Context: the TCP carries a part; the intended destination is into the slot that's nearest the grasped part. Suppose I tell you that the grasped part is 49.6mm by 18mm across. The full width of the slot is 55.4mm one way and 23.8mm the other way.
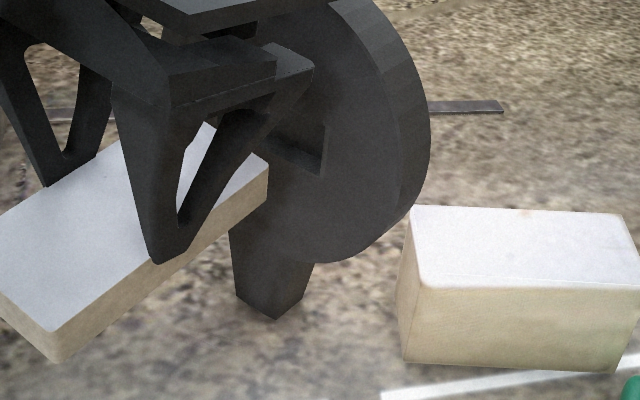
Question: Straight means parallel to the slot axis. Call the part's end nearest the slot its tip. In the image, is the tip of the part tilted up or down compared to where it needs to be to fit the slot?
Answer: up
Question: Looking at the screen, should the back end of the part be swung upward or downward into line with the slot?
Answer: upward
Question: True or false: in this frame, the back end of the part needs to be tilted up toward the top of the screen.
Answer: True
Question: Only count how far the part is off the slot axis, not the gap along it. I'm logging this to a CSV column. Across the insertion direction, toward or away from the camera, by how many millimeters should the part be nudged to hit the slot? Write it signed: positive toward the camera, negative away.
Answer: 2
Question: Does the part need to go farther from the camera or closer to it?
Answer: Closer to the camera, by 2 mm.
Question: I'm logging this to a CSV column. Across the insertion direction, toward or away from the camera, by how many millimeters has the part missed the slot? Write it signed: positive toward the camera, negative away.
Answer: -2
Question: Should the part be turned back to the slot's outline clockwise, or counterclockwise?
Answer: counterclockwise
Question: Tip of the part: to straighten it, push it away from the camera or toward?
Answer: Away
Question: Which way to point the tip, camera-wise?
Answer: Away from the camera.
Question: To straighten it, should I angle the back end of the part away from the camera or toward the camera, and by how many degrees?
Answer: Toward the camera, 7 degrees
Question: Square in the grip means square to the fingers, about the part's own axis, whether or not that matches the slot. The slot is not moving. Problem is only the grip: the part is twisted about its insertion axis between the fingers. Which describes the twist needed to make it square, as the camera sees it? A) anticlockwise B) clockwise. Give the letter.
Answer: A
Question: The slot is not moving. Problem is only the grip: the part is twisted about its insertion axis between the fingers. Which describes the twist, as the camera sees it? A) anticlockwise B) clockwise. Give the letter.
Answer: B
